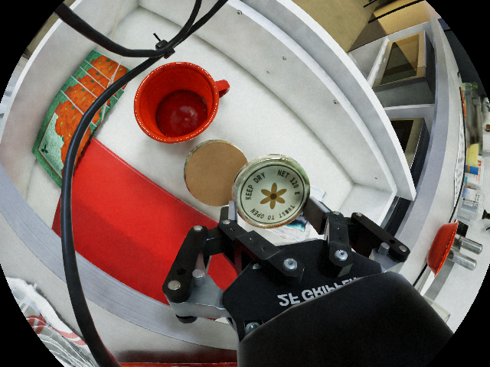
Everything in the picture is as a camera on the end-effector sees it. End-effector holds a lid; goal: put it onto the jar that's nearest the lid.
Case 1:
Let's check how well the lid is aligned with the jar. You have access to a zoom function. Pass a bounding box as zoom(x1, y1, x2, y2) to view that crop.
zoom(180, 90, 370, 280)
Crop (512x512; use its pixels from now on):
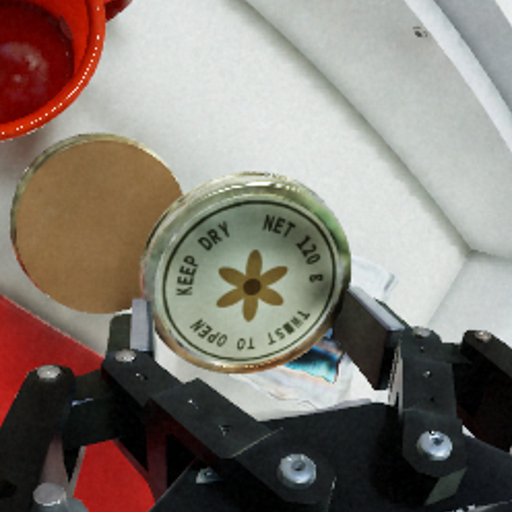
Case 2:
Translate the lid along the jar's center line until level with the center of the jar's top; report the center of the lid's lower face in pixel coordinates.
(215, 258)
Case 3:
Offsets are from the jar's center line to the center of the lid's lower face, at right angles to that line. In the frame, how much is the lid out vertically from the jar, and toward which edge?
13.6 mm, toward the bottom edge
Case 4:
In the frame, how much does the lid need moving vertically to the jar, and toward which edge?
13.6 mm, toward the top edge
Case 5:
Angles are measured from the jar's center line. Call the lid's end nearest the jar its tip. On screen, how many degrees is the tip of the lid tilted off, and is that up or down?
11°, up
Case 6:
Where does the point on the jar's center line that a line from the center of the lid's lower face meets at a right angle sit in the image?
(115, 243)
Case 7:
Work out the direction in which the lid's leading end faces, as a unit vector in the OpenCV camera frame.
[-0.07, -0.38, 0.92]
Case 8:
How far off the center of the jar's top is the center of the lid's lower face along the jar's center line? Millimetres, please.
Hard to tell when looking along the axis: roughly 21 to 41 mm. A side view would settle it.
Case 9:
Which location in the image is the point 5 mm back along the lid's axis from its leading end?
(250, 282)
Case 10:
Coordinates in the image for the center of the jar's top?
(104, 229)
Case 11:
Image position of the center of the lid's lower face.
(246, 276)
